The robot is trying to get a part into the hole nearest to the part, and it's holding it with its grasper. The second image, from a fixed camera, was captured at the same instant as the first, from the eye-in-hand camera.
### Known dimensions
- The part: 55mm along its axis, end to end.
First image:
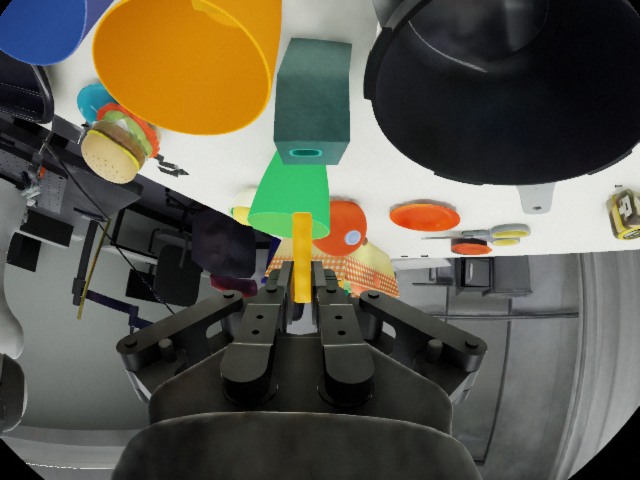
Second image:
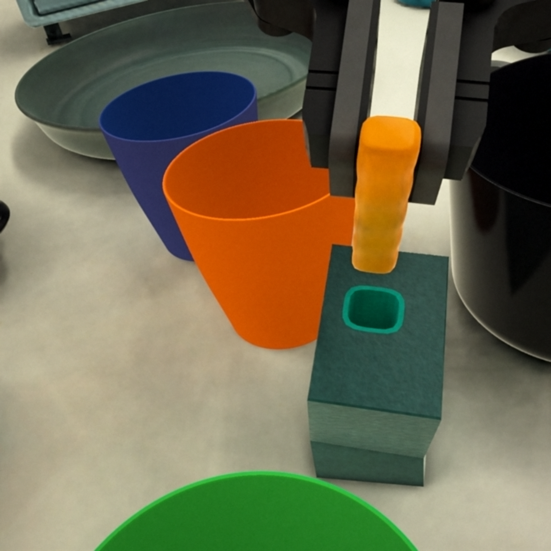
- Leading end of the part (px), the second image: (373,259)

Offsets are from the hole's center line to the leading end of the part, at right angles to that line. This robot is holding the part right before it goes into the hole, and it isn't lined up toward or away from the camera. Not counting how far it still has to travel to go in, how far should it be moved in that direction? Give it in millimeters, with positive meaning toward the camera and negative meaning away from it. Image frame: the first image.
+4 mm
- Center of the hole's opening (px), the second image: (373,308)
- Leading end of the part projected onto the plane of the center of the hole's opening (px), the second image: (366,319)
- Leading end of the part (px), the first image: (302,212)
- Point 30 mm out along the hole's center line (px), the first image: (305,204)
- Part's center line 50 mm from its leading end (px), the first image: (302,293)
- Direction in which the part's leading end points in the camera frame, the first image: [0.01, -0.98, -0.20]
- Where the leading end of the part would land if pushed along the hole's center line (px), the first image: (302,154)
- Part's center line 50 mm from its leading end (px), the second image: (387,147)
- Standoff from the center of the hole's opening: 34 mm
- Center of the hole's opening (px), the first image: (305,153)

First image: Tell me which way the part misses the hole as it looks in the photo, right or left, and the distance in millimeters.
Left, 2 millimeters

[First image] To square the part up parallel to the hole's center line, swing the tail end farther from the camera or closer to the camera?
Closer
